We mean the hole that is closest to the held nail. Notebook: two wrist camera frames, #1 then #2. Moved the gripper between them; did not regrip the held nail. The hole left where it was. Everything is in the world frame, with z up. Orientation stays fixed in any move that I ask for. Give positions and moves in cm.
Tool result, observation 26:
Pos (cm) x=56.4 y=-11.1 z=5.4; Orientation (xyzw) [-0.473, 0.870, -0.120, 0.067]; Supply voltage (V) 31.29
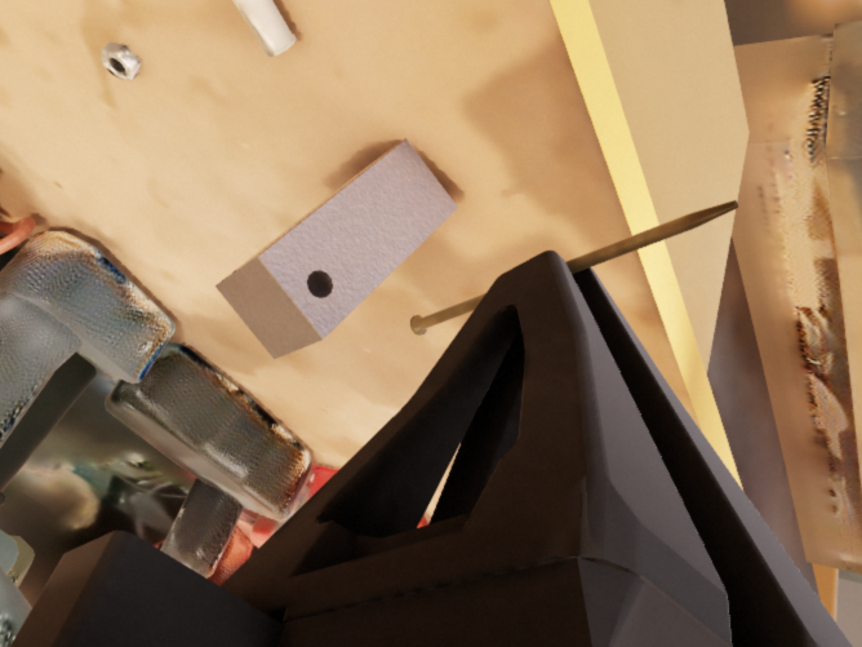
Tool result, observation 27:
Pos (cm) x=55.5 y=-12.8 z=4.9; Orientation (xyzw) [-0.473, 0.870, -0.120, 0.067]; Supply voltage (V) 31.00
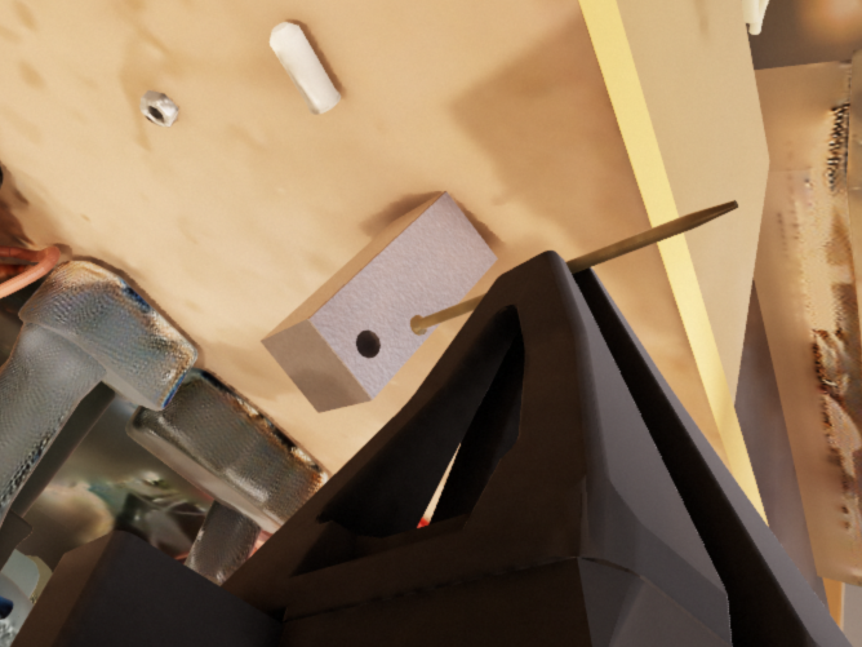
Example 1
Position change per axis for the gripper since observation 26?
x=-0.9 y=-1.7 z=-0.5

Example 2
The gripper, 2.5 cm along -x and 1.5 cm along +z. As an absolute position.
x=53.0 y=-12.8 z=6.4
